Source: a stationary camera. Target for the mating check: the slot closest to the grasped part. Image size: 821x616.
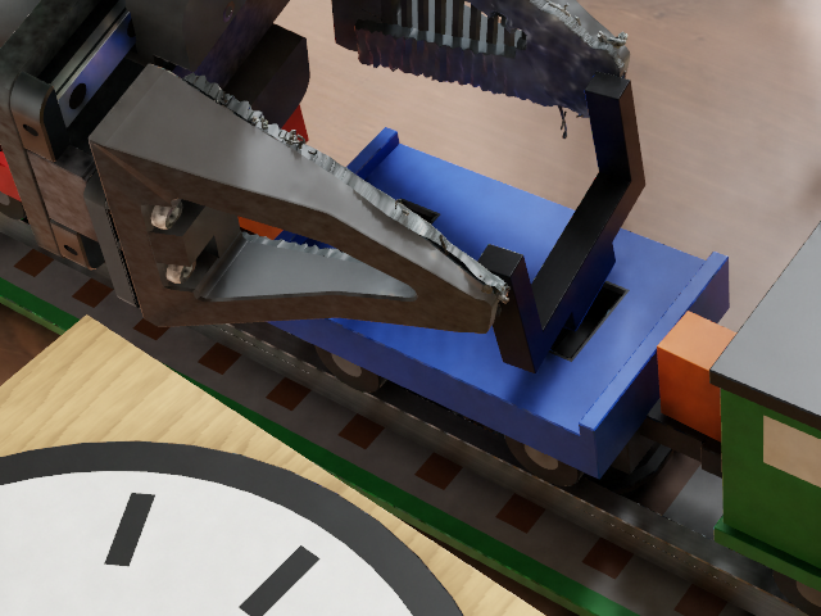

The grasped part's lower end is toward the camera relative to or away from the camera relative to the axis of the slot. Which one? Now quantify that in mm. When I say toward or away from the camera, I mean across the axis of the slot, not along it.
2.3 mm away

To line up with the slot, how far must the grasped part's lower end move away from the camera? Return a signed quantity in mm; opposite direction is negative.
-2.3

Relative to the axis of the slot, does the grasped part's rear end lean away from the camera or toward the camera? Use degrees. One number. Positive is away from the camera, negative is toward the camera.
-7

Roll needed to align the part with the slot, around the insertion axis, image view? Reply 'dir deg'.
cw 5

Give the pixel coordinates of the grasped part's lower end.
(581, 295)

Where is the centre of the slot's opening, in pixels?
(578, 315)

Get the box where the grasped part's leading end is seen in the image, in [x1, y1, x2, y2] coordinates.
[546, 257, 615, 334]

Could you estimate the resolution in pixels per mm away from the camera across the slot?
3.4

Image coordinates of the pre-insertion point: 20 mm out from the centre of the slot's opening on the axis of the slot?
(570, 252)

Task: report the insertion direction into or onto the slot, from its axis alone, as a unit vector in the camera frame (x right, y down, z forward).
[0.15, 0.67, 0.73]

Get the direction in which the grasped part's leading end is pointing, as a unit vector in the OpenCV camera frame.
[0.20, 0.58, 0.79]

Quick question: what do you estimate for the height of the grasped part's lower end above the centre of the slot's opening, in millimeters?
3.9

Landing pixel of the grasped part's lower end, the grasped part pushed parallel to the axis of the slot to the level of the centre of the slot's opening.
(582, 307)

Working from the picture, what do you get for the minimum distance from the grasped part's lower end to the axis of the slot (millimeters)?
2.6
